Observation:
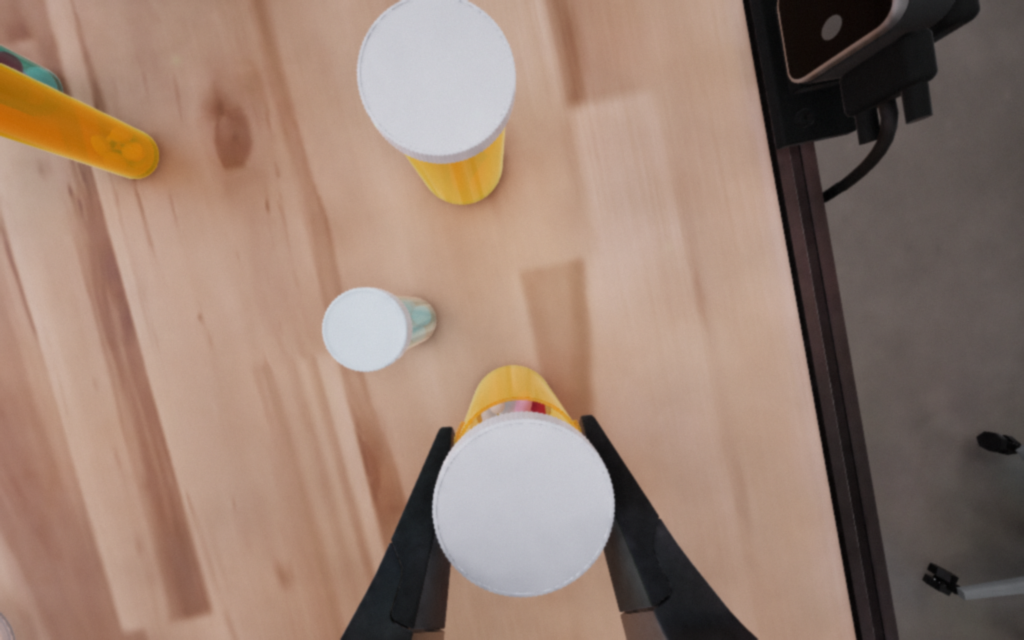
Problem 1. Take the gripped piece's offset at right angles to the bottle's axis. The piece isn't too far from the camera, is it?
Yes, it is.
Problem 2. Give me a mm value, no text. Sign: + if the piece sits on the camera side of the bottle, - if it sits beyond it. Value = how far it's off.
-1.9
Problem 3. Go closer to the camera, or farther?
Closer.
